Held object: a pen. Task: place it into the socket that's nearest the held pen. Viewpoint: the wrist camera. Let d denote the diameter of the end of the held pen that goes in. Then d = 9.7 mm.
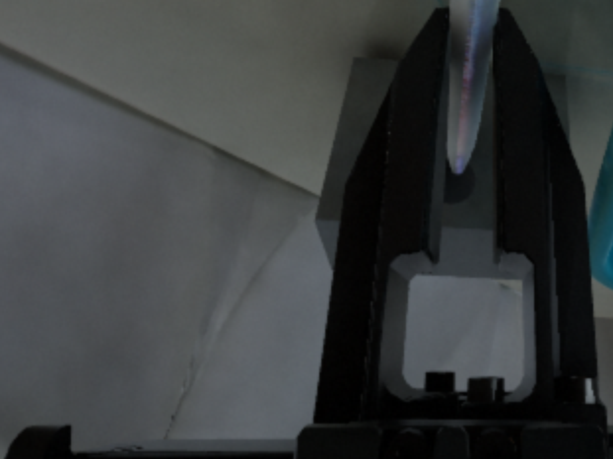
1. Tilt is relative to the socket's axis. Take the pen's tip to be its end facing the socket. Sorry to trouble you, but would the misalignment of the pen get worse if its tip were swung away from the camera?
No

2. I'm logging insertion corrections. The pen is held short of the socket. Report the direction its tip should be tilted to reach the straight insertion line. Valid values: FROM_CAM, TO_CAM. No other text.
FROM_CAM

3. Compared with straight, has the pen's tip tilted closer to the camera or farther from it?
Closer to the camera.

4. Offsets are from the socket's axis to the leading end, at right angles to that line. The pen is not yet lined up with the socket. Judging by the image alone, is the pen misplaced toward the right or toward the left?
Toward the right

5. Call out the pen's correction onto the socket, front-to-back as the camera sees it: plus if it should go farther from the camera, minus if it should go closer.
-2.7 mm
